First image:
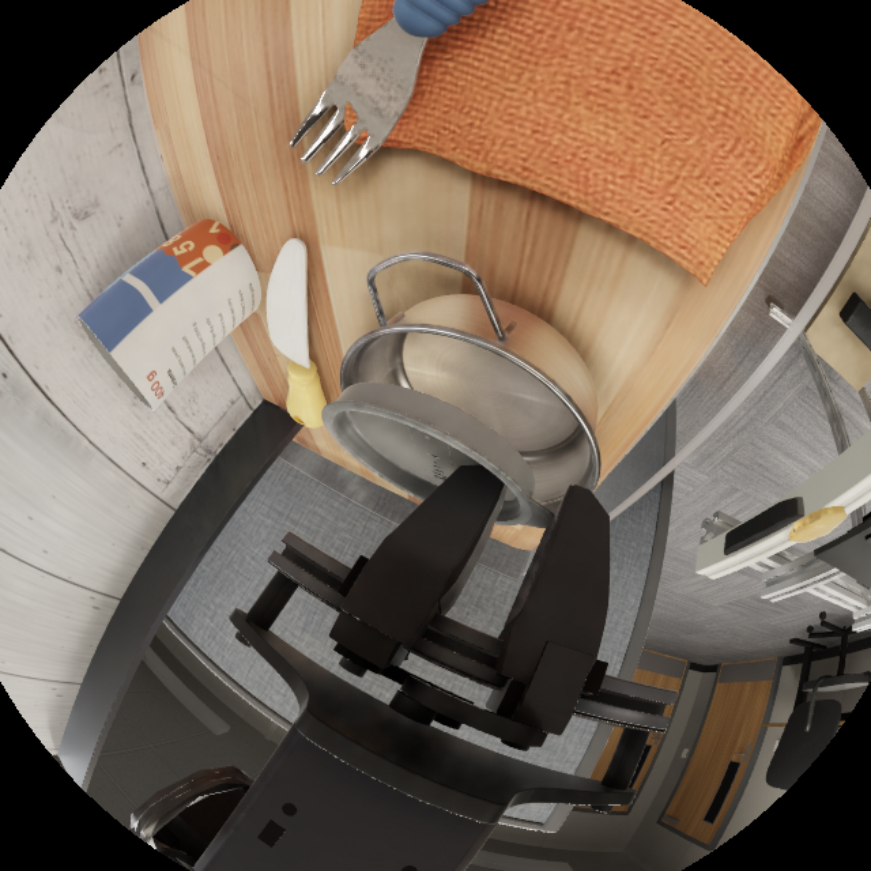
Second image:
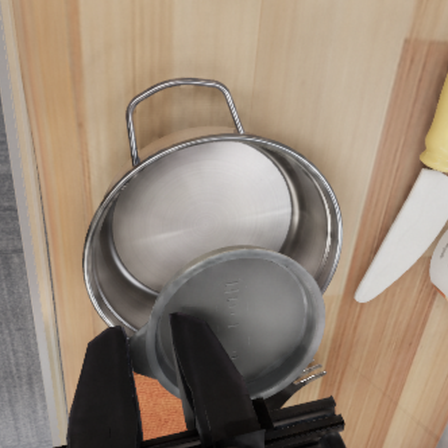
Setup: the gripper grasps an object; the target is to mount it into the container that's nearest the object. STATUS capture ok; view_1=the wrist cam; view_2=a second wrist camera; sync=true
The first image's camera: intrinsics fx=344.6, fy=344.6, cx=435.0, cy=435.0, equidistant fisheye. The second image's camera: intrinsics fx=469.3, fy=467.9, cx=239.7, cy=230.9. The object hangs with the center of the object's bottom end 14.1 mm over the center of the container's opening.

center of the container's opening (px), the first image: [457, 445]
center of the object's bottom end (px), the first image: [433, 450]
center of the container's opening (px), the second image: [222, 262]
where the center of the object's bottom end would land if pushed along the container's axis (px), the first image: [454, 414]
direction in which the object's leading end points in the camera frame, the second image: [-0.26, -0.36, 0.90]
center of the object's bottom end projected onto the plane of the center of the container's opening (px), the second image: [224, 298]
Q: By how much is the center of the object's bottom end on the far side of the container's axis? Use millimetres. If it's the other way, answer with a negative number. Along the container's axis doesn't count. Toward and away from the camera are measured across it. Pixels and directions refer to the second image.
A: 16.1
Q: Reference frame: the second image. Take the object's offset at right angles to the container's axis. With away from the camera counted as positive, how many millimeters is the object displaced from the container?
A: 16.1 mm
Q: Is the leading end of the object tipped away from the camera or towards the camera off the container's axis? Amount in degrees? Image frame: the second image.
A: away, 7.4°
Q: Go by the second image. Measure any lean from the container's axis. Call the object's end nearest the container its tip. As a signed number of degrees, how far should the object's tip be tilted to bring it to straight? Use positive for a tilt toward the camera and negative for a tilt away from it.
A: +7.4°
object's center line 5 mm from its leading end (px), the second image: [237, 329]
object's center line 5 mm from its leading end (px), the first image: [426, 465]
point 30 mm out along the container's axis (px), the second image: [243, 314]
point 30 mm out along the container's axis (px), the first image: [416, 520]
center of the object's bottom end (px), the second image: [233, 321]
